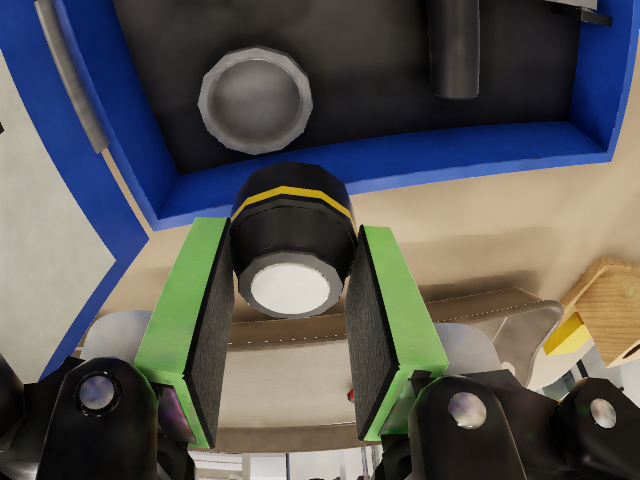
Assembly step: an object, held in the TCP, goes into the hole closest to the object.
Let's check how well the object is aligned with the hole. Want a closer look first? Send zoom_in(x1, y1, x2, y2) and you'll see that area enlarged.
zoom_in(100, 50, 420, 370)
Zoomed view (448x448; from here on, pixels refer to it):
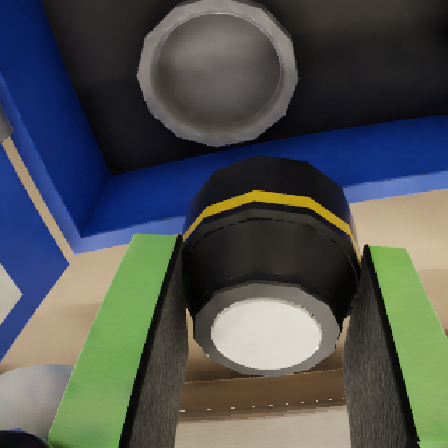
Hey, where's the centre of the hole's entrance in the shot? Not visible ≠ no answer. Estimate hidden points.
[216, 75]
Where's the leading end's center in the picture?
[270, 225]
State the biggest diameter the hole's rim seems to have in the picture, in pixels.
130
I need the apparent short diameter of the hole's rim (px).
121
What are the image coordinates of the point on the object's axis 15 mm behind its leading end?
[268, 286]
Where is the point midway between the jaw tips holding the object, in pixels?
[267, 295]
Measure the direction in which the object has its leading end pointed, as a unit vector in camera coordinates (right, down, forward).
[-0.04, -0.67, 0.74]
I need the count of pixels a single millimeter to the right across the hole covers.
4.2
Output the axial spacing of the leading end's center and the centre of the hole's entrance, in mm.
42.8
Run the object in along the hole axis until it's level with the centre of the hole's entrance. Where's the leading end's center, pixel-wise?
[272, 122]
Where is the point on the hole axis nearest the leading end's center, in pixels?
[186, 163]
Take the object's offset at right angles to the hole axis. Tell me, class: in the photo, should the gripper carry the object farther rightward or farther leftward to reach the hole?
It should carry it farther leftward.
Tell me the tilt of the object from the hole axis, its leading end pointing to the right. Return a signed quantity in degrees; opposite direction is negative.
1.3
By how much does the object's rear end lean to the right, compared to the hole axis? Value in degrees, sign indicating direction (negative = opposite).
-1.3
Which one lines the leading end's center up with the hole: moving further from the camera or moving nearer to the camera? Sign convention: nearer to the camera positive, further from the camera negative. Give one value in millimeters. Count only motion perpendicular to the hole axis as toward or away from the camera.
10.2
